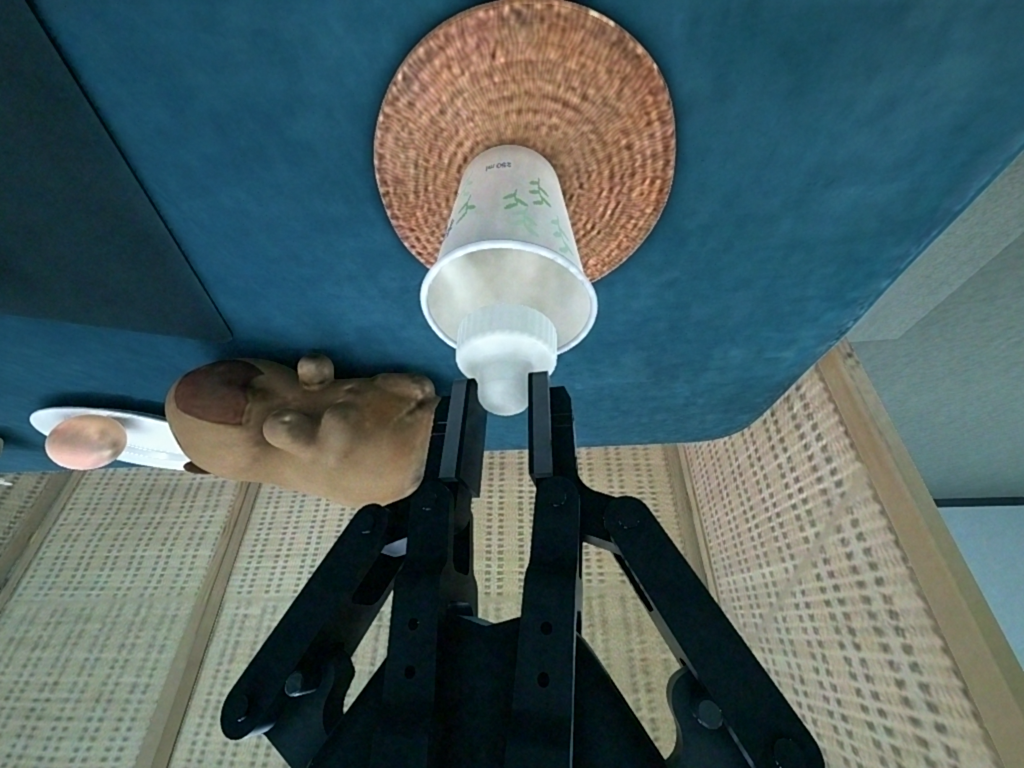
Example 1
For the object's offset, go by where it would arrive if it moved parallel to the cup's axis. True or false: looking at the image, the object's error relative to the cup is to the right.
False
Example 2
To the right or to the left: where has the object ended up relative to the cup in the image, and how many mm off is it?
To the left, 1 mm
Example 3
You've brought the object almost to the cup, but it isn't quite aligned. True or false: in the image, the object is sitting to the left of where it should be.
True
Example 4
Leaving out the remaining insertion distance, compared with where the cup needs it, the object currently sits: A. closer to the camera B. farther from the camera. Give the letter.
A
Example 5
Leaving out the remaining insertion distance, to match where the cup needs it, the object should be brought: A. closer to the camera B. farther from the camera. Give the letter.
B
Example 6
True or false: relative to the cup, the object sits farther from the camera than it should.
False
